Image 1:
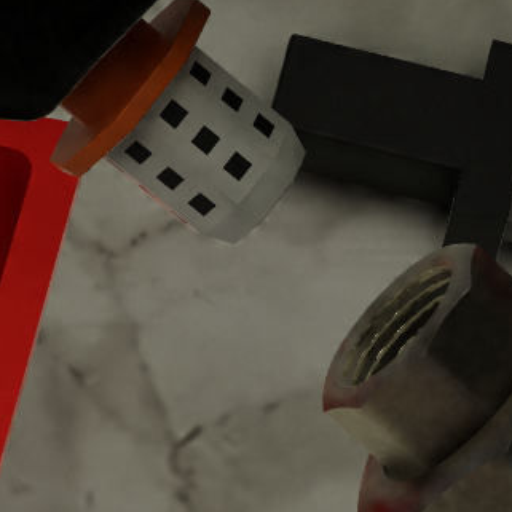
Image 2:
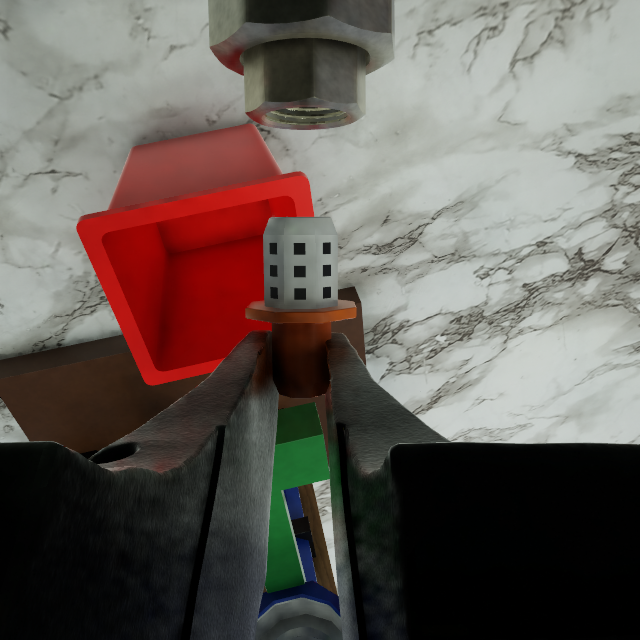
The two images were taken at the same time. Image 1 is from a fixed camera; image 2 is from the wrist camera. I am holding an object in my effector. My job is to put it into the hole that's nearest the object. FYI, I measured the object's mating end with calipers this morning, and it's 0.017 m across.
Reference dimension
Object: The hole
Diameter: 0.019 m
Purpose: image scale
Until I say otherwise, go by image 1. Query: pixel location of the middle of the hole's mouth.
[393, 322]
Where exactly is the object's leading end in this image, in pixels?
[265, 197]
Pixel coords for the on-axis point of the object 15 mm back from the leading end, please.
[171, 120]
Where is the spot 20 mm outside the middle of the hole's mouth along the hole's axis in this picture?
[275, 218]
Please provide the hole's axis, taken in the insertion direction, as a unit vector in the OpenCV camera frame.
[0.74, 0.63, 0.25]
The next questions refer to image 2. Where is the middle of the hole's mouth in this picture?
[306, 118]
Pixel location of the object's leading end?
[300, 217]
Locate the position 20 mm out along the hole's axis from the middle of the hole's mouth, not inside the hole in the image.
[307, 207]
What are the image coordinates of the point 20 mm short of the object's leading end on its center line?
[301, 302]
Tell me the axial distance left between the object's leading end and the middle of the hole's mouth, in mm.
22.3
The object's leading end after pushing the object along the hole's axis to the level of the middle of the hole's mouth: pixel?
[298, 118]
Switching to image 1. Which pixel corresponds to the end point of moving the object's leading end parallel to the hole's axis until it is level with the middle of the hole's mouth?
[397, 313]
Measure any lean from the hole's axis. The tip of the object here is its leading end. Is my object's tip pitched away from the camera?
No.
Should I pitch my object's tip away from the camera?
Yes.
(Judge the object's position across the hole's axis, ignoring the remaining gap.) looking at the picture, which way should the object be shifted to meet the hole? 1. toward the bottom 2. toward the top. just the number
1
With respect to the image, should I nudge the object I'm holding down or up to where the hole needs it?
down
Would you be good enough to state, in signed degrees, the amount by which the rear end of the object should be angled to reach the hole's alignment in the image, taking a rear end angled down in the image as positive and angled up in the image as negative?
-2°
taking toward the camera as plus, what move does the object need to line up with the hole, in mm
+1.2 mm
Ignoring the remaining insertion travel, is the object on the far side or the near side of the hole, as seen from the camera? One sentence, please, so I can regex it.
It is on the far side.
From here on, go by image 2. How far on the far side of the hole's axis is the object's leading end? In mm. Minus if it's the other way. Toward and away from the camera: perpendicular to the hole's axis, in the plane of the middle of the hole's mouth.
-0.1
